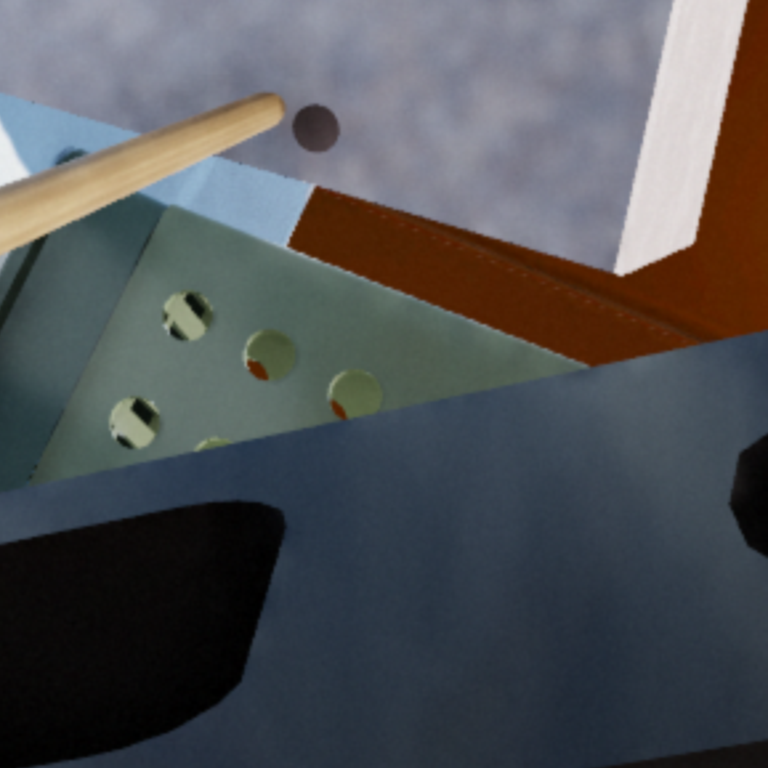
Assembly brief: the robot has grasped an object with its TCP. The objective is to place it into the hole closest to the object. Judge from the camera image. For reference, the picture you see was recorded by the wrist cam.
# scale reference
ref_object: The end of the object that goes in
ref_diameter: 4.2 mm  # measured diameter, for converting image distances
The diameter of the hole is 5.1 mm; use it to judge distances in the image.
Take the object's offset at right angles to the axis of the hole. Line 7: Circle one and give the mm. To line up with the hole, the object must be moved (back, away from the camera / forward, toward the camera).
Forward, toward the camera, 4 mm

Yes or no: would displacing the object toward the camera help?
Yes

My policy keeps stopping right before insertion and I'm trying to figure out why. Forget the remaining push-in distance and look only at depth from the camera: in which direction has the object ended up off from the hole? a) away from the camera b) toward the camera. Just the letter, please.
a

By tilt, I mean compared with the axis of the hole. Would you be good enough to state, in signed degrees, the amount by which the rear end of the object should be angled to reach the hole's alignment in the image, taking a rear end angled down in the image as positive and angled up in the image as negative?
-4.8°

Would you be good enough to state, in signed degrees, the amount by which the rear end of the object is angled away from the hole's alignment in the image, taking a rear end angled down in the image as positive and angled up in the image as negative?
+4.8°

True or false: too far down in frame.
False

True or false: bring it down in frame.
True
